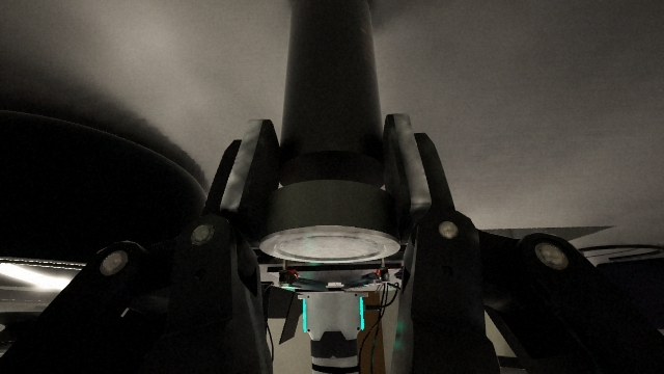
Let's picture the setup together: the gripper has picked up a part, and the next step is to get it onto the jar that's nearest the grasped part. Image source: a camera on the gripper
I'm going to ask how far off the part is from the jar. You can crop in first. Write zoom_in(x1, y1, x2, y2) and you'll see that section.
zoom_in(210, 60, 470, 320)
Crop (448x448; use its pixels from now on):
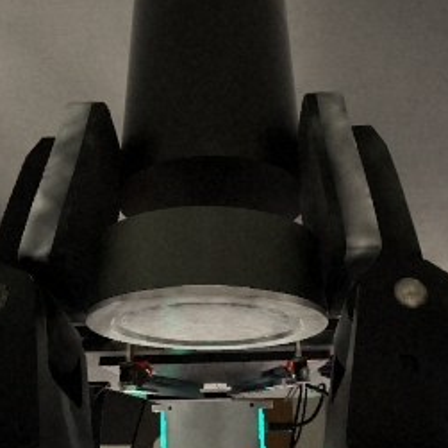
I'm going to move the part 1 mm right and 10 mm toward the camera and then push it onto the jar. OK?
No. That move goes the wrong way. Move the part 1 mm right and 10 mm away from the camera. Then guide it straight on.
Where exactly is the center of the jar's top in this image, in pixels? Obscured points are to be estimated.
[212, 207]
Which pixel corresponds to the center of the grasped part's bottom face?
[207, 257]
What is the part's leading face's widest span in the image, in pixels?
227 px
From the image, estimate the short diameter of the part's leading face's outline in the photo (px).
84 px
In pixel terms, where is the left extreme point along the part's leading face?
[96, 257]
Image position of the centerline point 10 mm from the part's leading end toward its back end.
[207, 312]
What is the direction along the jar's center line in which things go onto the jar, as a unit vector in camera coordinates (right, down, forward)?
[-0.01, -0.91, 0.42]
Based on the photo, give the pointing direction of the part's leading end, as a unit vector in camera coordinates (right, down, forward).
[0.00, -0.90, 0.44]
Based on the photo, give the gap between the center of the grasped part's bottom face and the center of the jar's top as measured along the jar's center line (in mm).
15 mm
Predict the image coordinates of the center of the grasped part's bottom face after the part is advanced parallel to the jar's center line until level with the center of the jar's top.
[206, 185]
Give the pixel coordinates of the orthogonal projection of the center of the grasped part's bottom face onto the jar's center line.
[213, 273]
